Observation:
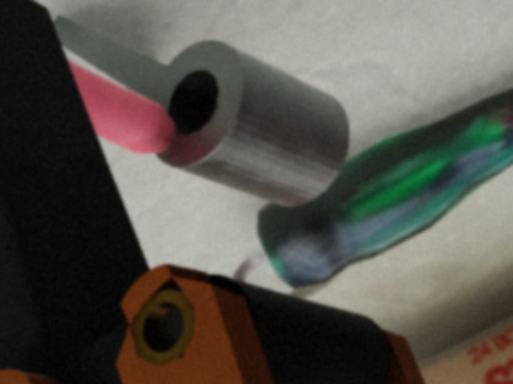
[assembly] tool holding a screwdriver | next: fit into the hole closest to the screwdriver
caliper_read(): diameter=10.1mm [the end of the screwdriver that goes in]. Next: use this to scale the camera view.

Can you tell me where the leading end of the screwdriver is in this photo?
(161,135)
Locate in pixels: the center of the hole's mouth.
(192,102)
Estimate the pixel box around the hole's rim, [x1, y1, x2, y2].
[168, 69, 218, 134]
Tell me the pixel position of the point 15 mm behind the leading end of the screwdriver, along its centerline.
(105,107)
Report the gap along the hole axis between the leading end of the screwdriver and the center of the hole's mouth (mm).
1.0 mm
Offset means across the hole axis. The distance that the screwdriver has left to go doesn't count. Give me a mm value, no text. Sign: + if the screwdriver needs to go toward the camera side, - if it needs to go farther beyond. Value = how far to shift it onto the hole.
3.3
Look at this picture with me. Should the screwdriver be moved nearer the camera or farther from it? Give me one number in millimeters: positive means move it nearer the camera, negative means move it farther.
+3.3 mm
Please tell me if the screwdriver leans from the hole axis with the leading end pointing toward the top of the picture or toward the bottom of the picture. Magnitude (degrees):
down, 4 degrees
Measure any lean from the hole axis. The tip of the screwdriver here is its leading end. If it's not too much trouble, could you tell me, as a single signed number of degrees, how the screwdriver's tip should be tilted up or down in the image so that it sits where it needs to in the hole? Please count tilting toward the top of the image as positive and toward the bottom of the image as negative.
+4°
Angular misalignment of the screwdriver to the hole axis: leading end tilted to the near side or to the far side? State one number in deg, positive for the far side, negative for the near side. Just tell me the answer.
5
